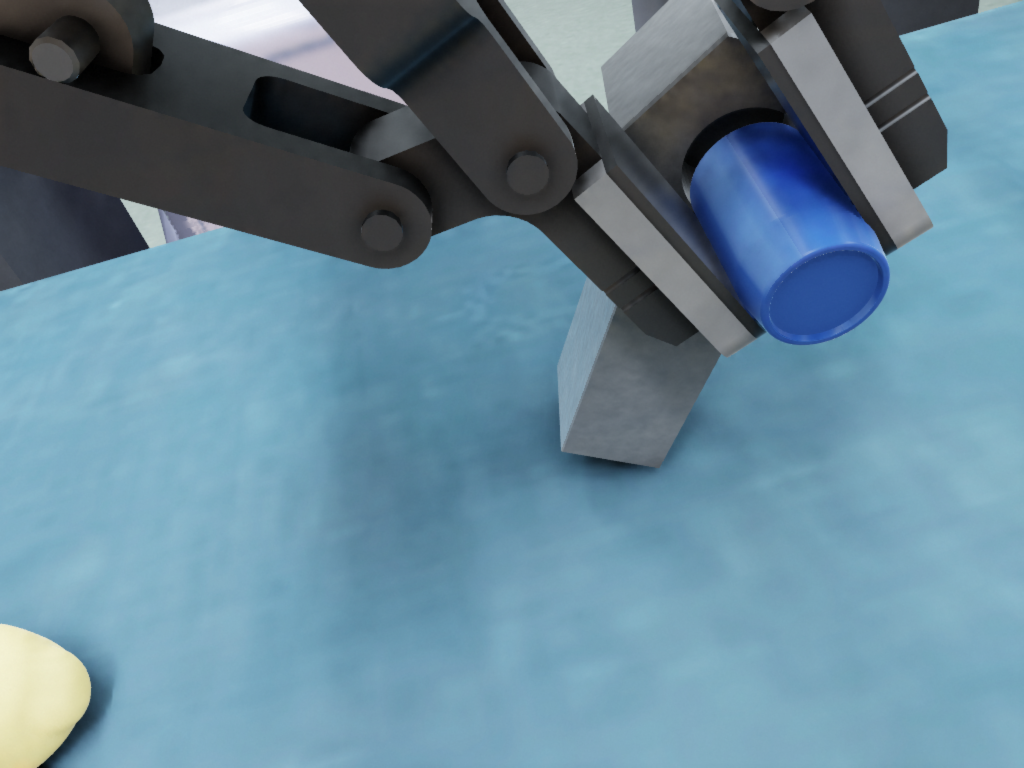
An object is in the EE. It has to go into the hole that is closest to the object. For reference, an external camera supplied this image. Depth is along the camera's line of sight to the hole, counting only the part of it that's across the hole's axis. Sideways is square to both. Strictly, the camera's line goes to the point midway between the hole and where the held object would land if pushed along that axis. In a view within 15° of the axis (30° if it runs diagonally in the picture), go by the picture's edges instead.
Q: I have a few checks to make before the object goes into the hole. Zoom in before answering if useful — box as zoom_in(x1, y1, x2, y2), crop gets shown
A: zoom_in(550, 40, 870, 360)
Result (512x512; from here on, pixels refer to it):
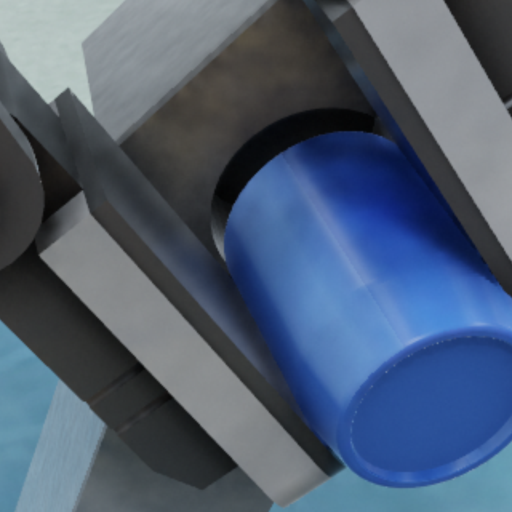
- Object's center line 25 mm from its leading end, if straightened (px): [381, 371]
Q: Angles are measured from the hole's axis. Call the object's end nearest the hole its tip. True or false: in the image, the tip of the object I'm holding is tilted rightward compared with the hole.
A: False
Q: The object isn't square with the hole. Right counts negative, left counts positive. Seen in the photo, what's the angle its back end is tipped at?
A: -6°
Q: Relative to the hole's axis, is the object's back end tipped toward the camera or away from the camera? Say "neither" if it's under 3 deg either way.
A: Away
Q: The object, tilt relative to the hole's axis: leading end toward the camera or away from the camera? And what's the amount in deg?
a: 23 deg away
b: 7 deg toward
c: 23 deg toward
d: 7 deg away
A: b
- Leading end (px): [321, 222]
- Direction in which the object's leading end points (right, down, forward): [-0.14, -0.70, 0.70]
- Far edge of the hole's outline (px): [344, 282]
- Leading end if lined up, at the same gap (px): [320, 225]
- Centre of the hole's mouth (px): [312, 205]
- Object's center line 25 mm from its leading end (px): [422, 382]
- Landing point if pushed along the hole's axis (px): [312, 202]
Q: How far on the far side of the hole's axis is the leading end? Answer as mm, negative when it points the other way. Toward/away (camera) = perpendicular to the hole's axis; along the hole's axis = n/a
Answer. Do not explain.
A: 0
